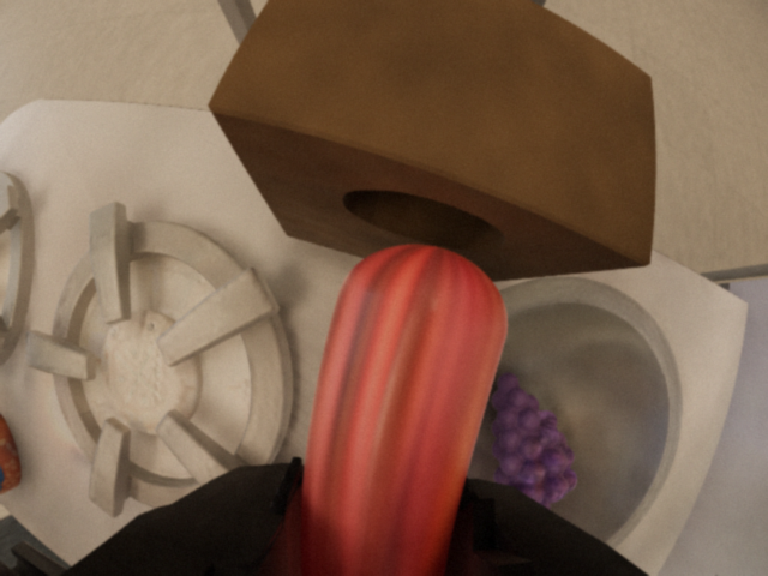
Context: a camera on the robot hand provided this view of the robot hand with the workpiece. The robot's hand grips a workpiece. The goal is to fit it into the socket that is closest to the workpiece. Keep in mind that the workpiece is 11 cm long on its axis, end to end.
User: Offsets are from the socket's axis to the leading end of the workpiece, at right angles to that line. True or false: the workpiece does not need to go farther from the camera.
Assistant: False
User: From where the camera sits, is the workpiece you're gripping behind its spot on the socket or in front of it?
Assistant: In front
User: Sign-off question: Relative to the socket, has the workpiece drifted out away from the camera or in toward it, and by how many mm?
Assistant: In toward the camera, 10.2 mm
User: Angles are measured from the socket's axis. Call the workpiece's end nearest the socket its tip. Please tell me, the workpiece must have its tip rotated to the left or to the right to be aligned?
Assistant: To the right.
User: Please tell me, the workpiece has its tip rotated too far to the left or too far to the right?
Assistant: Too far to the left.
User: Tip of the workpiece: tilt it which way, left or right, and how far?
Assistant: 13° to the right
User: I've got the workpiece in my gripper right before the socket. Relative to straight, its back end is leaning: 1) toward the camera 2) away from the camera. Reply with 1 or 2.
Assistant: 2
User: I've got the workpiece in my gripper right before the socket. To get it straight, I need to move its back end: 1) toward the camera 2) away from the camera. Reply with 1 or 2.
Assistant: 1
